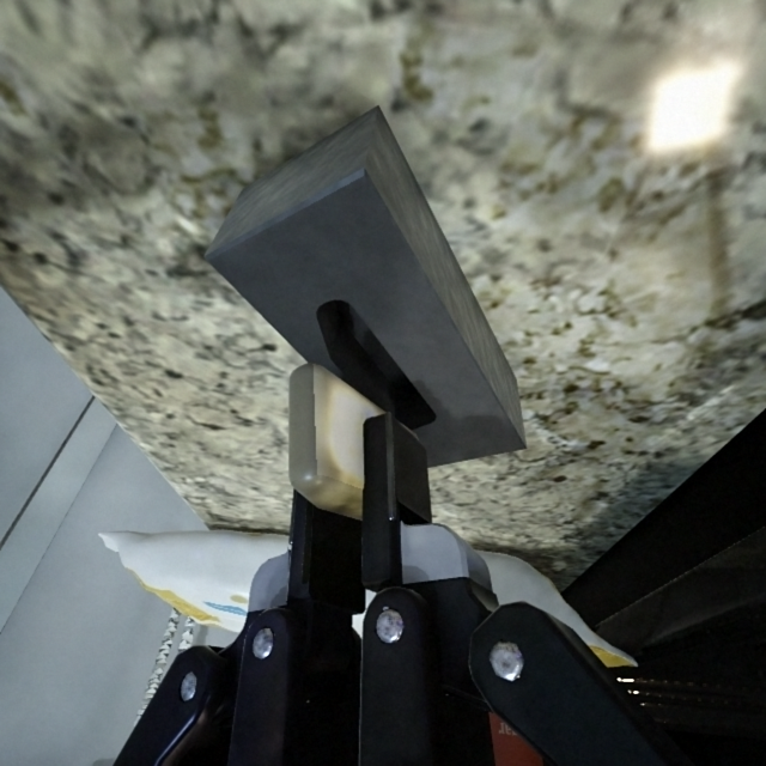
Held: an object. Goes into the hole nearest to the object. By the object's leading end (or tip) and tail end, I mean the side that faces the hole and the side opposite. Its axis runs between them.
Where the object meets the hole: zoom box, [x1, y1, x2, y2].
[160, 200, 520, 560]
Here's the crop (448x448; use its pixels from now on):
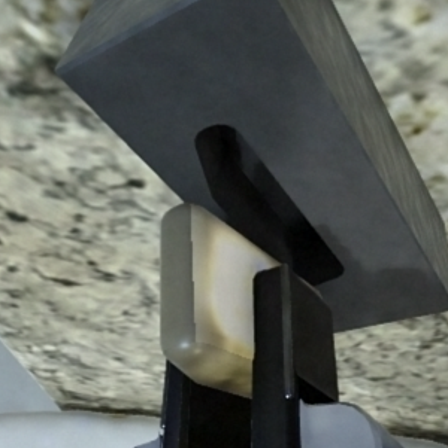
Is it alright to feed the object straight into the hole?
Not yet. Swing the object's tail end 12° left and 7° to the near side, pivoting on its leading end. Move the object 4.3 mm right and 0.7 mm to the near side. Then slide it straight in.
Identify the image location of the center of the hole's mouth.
(267, 219)
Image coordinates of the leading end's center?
(242, 260)
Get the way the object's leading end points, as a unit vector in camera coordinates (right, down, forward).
[-0.11, -0.85, 0.51]
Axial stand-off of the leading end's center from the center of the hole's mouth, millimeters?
11.6 mm
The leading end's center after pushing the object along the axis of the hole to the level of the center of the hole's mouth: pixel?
(248, 219)
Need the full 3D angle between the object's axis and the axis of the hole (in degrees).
14°
